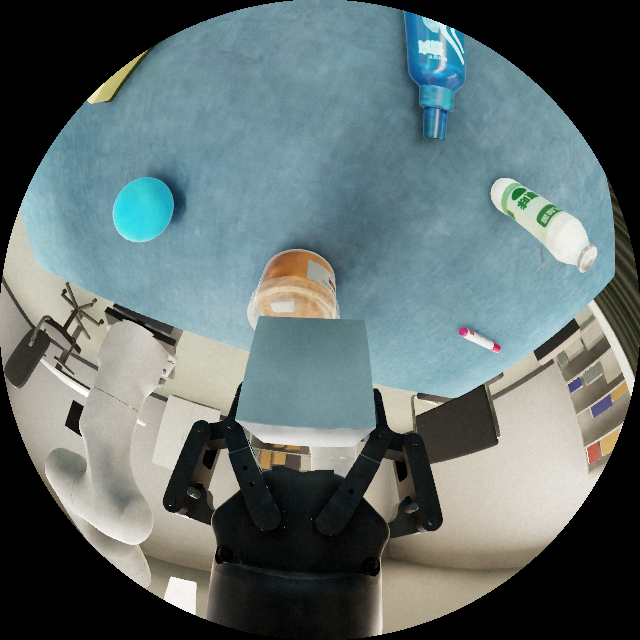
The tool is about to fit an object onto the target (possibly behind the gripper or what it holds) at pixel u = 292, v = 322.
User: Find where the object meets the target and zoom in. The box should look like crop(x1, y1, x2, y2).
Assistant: crop(170, 240, 490, 560)
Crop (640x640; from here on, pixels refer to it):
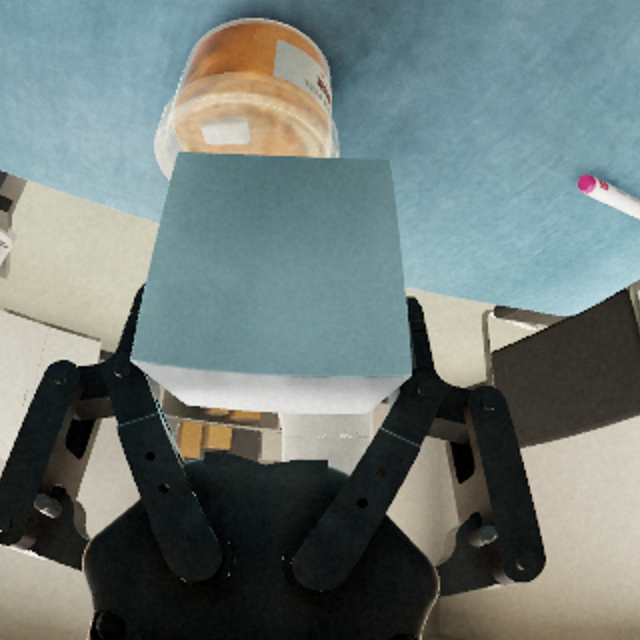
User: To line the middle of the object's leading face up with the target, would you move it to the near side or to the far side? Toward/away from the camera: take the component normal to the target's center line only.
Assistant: far side
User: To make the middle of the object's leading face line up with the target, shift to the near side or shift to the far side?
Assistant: far side
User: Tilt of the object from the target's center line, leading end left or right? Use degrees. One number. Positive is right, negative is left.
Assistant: 0
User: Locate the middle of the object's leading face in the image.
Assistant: (283, 214)
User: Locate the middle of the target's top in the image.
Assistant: (245, 164)
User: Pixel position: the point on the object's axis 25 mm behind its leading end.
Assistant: (280, 273)
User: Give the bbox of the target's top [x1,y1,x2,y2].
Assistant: [154, 93, 338, 215]
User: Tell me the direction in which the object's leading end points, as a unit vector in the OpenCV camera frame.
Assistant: [0.03, -0.76, 0.65]
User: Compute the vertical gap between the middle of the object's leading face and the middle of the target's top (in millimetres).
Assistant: 35.4 mm
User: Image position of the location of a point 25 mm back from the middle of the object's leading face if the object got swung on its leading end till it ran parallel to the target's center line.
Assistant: (279, 273)
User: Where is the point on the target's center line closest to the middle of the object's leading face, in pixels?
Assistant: (235, 230)
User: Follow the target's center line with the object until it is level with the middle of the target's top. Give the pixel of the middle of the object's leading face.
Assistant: (288, 146)
